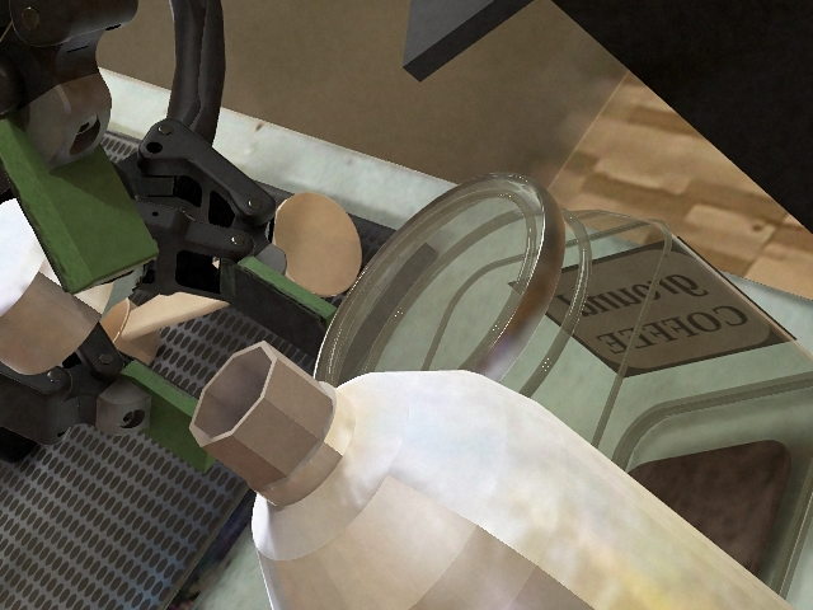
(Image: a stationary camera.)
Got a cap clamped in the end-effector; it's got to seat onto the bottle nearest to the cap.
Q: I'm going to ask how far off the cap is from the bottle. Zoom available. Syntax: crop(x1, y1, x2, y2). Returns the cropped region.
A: crop(0, 150, 460, 610)
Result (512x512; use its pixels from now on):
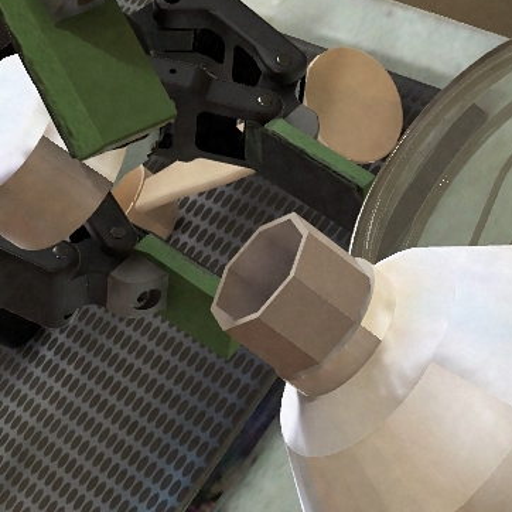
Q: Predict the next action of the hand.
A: Tilt the cap's rear end 9 deg further from the camera, pivoting on its leading end. Move the cap 7.0 mm toward the top of the picture and 3.4 mm nearer to the camera. Then slide it straight on.
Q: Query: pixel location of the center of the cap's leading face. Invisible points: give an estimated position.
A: (66,174)
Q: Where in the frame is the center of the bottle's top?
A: (258,270)
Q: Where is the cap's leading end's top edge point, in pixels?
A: (116,103)
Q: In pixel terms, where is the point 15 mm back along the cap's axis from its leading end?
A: (9,135)
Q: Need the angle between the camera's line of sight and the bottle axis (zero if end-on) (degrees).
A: 65 deg
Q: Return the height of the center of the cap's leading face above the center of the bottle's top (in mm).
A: 42.8 mm
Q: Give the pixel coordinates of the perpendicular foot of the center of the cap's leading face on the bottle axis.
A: (94,148)
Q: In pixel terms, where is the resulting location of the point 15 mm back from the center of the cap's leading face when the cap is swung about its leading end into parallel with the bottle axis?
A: (6,130)
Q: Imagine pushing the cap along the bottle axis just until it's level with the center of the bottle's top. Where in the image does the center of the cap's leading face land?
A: (230,295)
